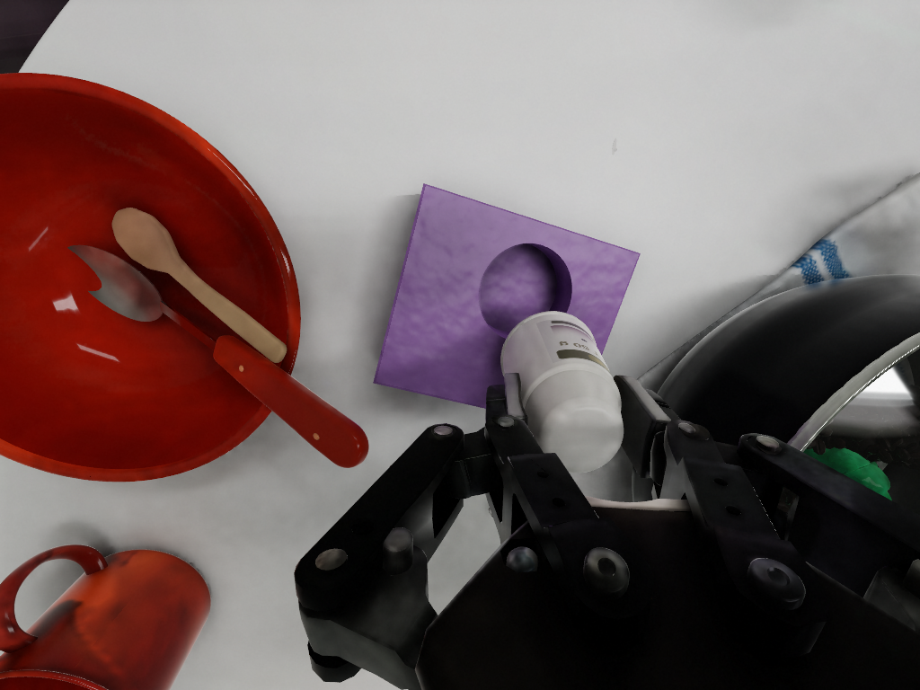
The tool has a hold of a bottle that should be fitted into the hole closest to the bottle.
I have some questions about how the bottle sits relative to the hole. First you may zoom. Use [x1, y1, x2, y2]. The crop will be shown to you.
[400, 180, 740, 520]
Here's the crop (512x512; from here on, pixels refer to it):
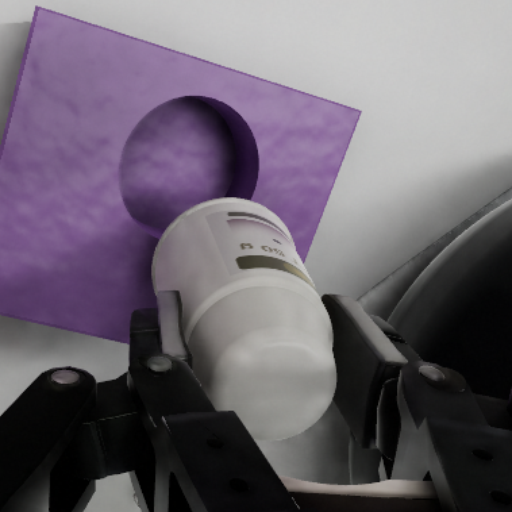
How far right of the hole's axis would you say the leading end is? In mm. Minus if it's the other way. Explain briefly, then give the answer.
Leading end at (222, 267), hole at (189, 171)
Gap along the axis ≈ 13.2 mm
Pushed straight in, it lands at (210, 256)
Its miss has a component of 24.5 px right
Scale that way ≈ 2.92 px/mm
Offset = 24.5 / 2.92 = 8.4 mm
Answer: 8.4
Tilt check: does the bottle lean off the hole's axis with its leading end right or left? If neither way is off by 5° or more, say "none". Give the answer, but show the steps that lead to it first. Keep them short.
Leading end at (222, 267)
50 mm back along its center line: (252, 344)
If it were straight, that would be at (289, 326)
The difference has a component of 33.6 px left
At about 3.97 px/mm, that's 33.6 / 3.97 = 8.5 mm
Its back end leans asin(8.5 / 50) = 10° that way, so its leading end points right
Answer: right
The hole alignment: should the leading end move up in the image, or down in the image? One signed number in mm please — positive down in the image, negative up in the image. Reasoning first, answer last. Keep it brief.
Leading end at (222, 267), hole at (189, 171)
Gap along the axis ≈ 13.2 mm
Pushed straight in, it lands at (210, 256)
Its miss has a component of 84.8 px down in the image
Scale that way ≈ 2.94 px/mm
Offset = 84.8 / 2.94 = 28.8 mm
Answer: -28.8
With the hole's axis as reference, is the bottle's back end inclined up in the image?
no
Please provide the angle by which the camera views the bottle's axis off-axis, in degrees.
24
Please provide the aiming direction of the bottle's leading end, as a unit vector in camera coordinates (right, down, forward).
[0.06, -0.35, 0.94]
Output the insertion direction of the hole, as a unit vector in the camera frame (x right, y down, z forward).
[-0.11, -0.26, 0.96]
